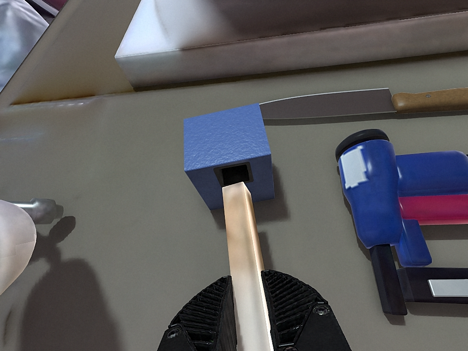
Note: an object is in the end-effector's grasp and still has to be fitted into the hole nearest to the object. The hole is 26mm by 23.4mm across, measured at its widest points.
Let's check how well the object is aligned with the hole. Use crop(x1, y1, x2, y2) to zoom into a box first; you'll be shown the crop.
crop(130, 130, 310, 310)
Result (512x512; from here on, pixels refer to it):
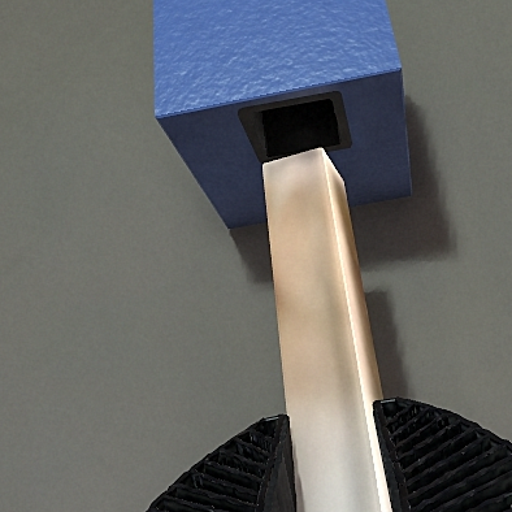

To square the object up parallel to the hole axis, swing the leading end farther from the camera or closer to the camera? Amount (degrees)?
closer, 4 deg

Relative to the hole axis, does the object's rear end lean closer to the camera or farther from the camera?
closer

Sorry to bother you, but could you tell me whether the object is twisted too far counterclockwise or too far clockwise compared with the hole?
Counterclockwise

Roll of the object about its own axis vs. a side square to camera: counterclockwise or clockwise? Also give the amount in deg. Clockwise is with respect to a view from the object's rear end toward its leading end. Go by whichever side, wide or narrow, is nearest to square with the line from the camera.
counterclockwise, 16 deg

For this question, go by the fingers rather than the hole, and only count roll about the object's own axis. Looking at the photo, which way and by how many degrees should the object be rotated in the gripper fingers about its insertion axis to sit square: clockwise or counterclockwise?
clockwise, 11°

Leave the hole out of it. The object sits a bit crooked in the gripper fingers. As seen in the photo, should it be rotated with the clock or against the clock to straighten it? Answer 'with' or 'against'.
with
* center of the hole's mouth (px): [297, 129]
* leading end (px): [303, 170]
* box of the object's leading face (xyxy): [260, 143, 343, 195]
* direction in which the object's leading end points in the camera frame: [-0.11, -0.80, 0.59]
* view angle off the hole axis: 58 deg
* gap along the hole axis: 14.3 mm
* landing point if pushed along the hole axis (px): [297, 127]
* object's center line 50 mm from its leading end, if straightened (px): [328, 352]
